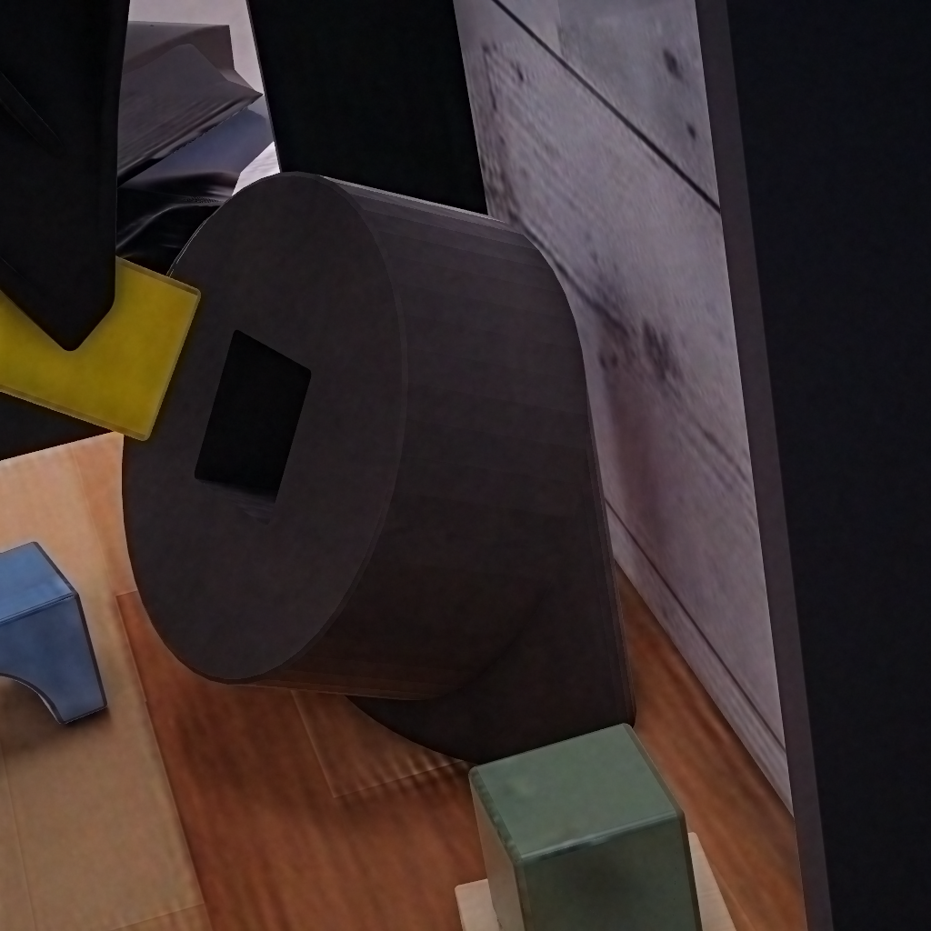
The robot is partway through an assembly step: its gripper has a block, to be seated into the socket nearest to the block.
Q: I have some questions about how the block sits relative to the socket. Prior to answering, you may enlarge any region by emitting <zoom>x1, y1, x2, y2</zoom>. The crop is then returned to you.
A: <zoom>0, 40, 540, 580</zoom>
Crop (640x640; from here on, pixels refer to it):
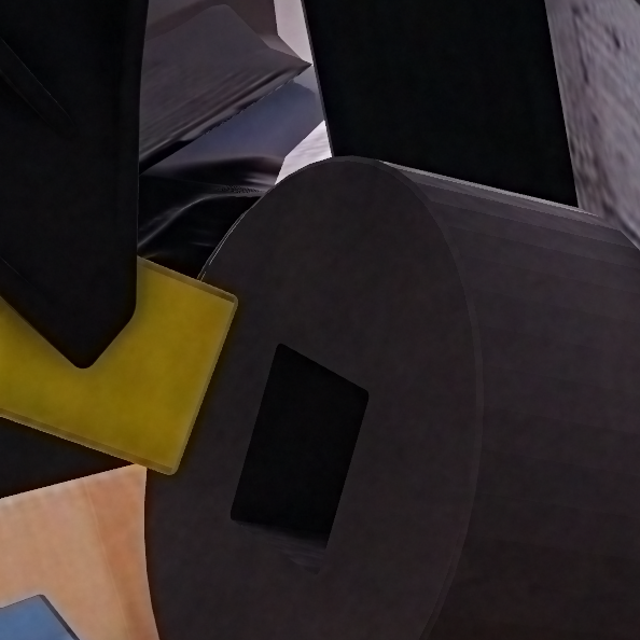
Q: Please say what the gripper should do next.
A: Swing the block's tail end 9.0° toward the bottom of the picture and 2.6° away from the viewer, pivoting on its leading end. Twist it 6.1° clockwise, as seen from its tail end. Move the block 9.8 mm toward the bottom of the picture and 3.7 mm toward the viewer. Then slide it straight in.
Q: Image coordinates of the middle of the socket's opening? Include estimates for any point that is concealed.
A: (297, 457)
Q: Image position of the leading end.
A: (163, 371)
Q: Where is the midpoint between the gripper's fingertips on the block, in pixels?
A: (62, 308)
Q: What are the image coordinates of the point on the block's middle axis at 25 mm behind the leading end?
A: (30, 321)
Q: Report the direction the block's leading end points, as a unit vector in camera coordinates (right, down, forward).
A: [0.72, 0.27, 0.63]
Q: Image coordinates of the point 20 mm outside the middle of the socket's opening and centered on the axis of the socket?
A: (190, 439)
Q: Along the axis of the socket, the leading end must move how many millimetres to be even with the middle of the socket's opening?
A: 24.7 mm
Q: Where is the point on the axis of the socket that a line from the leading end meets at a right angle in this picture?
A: (164, 435)
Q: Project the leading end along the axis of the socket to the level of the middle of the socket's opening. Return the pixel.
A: (295, 395)
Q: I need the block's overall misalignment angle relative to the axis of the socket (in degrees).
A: 9.3°
